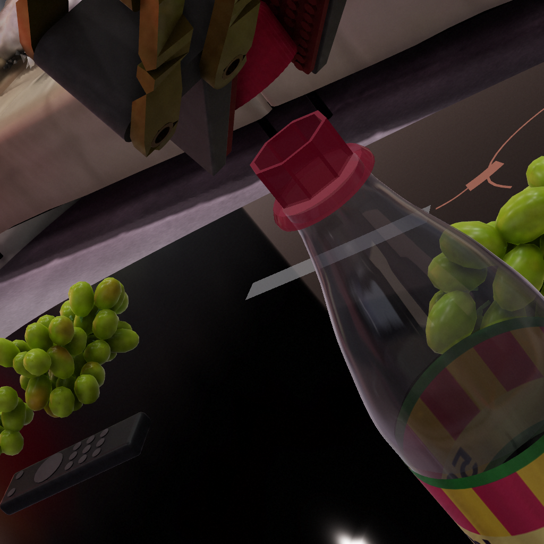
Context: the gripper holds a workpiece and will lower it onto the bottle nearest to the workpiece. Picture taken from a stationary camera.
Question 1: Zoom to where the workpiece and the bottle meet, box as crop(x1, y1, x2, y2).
crop(180, 0, 440, 260)
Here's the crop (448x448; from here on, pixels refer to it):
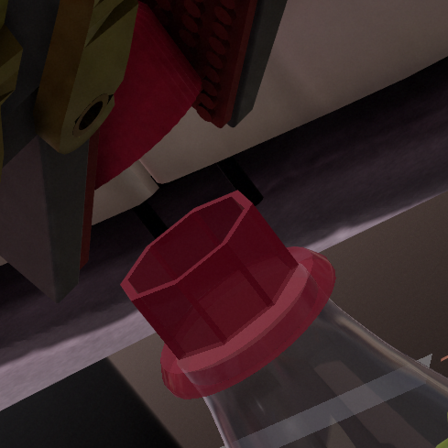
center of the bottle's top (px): (185,244)
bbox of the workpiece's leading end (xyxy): [35, 75, 201, 209]
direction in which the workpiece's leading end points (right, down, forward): [0.59, 0.71, 0.39]
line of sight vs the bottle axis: 72°
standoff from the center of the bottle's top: 20 mm
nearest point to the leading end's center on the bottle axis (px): (105,143)
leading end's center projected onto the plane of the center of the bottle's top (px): (196,244)
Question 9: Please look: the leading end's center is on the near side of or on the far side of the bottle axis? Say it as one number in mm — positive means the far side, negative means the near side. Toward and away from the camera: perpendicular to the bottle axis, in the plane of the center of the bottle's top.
-3
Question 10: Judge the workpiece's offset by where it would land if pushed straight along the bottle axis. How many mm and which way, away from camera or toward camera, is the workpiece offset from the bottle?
3 mm toward the camera.
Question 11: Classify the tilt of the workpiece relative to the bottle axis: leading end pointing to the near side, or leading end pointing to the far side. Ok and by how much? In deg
0°
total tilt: 1°
